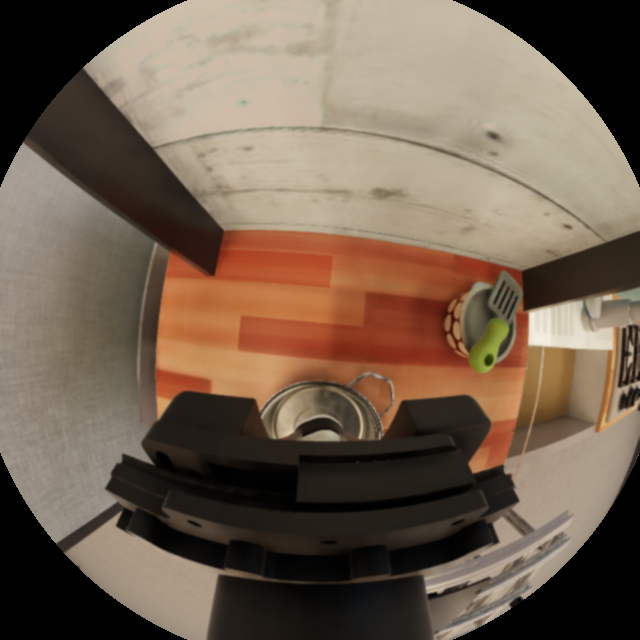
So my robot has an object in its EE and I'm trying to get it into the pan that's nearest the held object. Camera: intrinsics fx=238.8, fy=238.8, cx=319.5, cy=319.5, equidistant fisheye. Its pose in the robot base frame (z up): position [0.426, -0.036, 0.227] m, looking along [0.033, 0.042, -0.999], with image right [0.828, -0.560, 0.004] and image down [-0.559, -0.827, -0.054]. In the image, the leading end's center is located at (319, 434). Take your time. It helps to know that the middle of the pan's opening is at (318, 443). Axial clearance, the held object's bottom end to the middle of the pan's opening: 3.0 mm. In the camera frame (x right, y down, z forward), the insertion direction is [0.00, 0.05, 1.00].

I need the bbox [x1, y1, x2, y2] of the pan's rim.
[254, 382, 381, 492]

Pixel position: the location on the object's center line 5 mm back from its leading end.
(319, 438)

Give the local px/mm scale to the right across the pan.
1.4

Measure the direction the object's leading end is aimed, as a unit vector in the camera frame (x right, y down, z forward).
[-0.02, 0.01, 1.00]

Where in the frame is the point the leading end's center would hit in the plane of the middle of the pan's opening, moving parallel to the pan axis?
(319, 433)

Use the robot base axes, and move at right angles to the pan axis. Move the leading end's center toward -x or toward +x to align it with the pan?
-x

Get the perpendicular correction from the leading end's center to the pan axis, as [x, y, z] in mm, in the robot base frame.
[-5.6, -6.8, 0.0]

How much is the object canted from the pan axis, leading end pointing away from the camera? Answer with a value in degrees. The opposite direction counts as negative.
-3

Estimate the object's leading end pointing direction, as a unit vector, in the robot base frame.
[0.01, 0.05, -1.00]

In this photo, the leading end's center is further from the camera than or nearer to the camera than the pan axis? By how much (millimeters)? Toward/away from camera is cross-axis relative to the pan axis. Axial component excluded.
Nearer, 8.8 mm

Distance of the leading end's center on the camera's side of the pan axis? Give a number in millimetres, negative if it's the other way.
8.8
